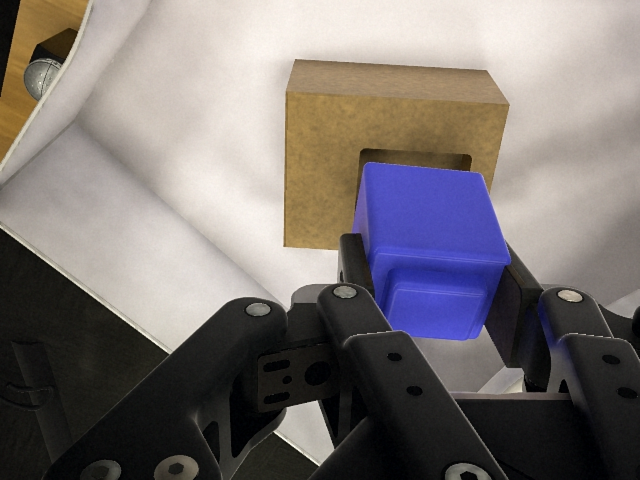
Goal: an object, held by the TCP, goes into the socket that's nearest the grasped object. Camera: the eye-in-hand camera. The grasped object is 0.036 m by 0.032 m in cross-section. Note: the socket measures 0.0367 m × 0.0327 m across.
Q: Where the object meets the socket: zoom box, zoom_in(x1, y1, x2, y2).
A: zoom_in(230, 30, 530, 330)
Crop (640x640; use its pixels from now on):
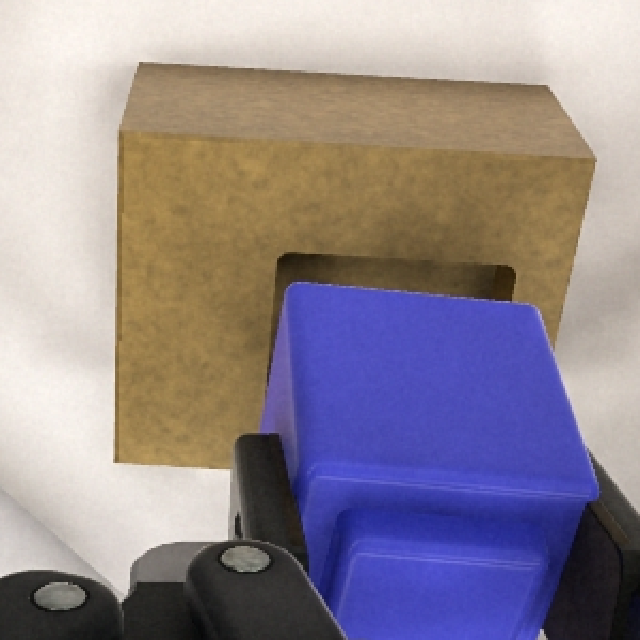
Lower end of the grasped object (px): (390, 377)
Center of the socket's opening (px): (384, 353)
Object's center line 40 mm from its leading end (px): (425, 576)
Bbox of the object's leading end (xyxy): [254, 275, 540, 468]
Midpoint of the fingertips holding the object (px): (397, 494)
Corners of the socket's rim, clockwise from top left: (277, 251), (518, 265), (482, 447), (261, 433)
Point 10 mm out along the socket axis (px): (389, 384)
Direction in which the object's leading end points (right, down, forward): [0.01, -0.66, 0.76]
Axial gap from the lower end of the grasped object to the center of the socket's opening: 15.3 mm
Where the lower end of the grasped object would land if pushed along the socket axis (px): (381, 330)
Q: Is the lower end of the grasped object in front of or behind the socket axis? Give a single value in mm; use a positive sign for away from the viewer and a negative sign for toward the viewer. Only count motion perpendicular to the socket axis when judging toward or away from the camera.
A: -4.2
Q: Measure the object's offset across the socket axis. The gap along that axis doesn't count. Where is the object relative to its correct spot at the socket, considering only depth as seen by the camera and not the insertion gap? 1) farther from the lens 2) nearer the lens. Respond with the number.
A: 2
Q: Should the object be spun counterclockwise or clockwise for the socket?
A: Counterclockwise
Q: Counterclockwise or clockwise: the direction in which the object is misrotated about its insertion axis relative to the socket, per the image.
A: clockwise
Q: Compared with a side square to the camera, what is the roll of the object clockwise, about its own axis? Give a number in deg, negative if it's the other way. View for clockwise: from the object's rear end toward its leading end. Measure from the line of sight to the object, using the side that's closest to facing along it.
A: 20
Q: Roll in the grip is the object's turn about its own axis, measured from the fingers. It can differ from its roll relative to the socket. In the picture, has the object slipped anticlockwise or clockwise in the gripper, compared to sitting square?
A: clockwise
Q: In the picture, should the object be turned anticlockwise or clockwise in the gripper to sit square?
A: anticlockwise
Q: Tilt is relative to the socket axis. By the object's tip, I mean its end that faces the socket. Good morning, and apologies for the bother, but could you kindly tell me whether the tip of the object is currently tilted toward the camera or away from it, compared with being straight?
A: Toward
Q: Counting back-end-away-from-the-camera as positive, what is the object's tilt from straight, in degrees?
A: 9 degrees
